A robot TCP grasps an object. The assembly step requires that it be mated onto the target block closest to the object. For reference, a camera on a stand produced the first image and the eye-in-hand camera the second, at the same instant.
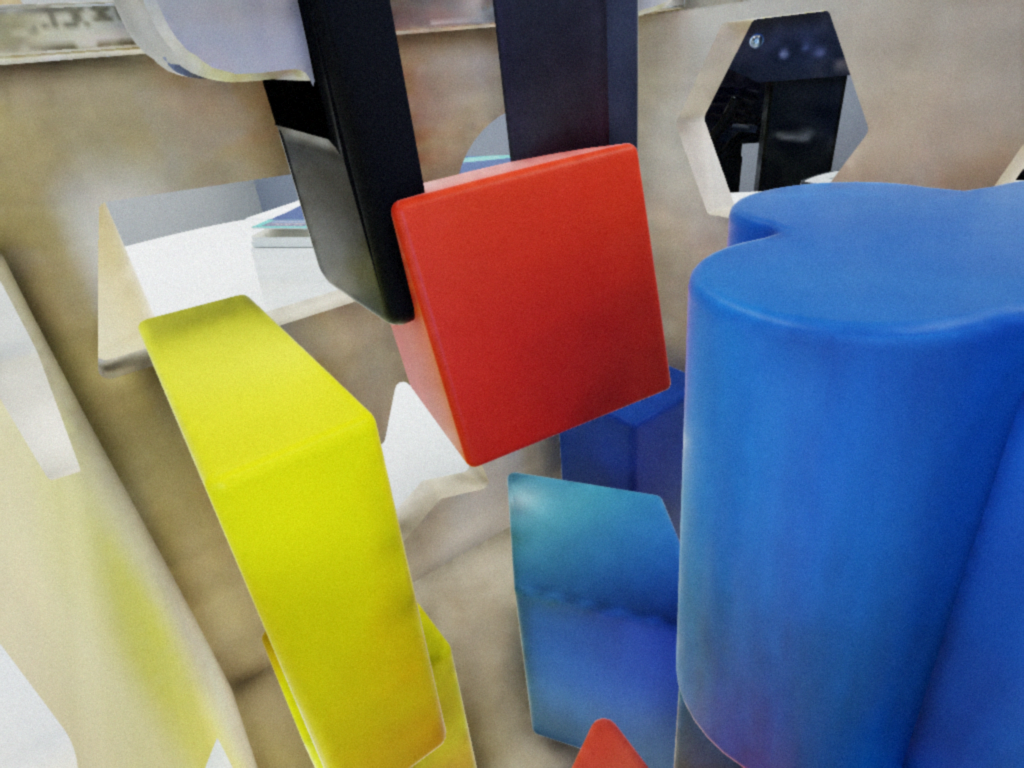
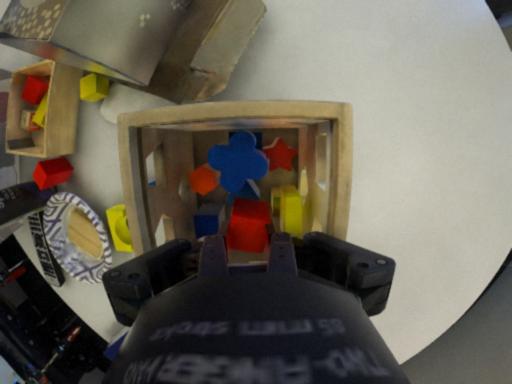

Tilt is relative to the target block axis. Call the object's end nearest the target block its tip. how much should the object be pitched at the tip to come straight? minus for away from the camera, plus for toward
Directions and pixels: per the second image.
-6°
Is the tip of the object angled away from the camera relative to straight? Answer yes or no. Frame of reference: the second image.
no
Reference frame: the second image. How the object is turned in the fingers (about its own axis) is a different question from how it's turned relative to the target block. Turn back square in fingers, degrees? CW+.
-13°
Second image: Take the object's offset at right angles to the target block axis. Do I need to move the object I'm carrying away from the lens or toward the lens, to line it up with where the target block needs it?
I need to move it toward the lens.
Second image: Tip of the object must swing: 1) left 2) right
2
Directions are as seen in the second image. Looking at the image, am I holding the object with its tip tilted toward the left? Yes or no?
Yes
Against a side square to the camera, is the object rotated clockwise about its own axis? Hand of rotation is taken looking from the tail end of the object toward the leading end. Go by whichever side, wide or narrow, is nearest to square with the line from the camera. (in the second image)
yes
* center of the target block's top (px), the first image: [590, 536]
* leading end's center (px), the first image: [529, 389]
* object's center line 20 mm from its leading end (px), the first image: [500, 257]
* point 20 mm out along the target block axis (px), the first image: [586, 440]
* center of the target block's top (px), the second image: [243, 200]
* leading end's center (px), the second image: [248, 214]
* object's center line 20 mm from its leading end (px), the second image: [248, 226]
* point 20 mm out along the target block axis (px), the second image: [241, 206]
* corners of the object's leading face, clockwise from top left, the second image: [234, 196], [268, 201], [261, 232], [228, 227]
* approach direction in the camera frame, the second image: [0.02, -0.24, 0.97]
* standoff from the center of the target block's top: 29.9 mm
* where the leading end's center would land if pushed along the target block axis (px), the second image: [249, 204]
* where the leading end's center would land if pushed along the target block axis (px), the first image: [542, 539]
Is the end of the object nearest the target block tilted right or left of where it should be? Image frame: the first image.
right
